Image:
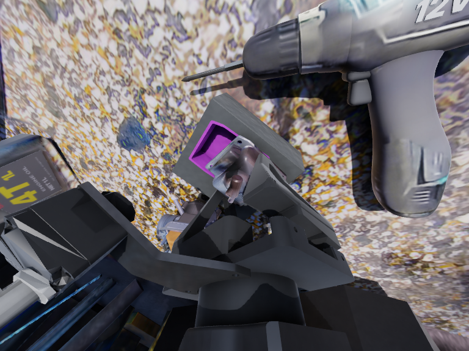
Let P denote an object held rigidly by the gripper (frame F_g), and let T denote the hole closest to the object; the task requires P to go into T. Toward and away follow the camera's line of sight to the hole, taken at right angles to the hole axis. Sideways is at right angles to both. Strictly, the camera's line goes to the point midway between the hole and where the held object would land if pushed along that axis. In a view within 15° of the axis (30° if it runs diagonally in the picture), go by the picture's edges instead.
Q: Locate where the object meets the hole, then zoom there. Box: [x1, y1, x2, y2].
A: [120, 40, 320, 240]
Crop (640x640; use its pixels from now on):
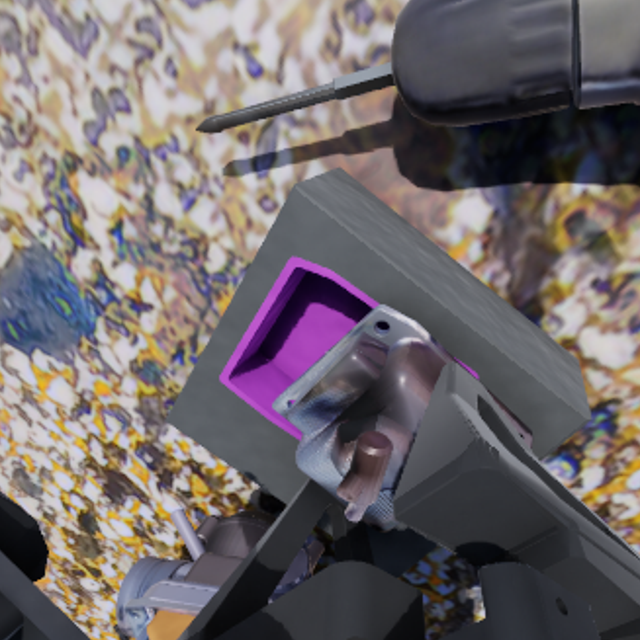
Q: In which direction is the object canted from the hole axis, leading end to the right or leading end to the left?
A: Left
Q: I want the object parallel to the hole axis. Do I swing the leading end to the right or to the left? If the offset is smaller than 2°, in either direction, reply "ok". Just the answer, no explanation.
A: Right
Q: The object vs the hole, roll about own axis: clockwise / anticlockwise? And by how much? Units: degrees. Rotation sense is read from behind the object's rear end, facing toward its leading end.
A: Clockwise, 10°
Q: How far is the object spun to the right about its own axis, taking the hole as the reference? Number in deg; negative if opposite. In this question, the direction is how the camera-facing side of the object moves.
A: 10
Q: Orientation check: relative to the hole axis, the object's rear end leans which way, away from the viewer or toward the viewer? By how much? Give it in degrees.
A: Away, 2°
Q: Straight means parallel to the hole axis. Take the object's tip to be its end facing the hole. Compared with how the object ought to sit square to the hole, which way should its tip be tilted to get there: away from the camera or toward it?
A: Away from the camera
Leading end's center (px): (402,417)
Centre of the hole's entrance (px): (342,381)
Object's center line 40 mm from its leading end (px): (385,496)
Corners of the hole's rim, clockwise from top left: (305,250), (475,381), (371,486), (225,381)
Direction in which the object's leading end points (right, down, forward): [0.17, -0.57, 0.81]
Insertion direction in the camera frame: [0.23, -0.51, 0.83]
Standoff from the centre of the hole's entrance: 9 mm
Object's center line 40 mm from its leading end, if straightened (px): (376,488)
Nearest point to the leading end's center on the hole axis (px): (335,393)
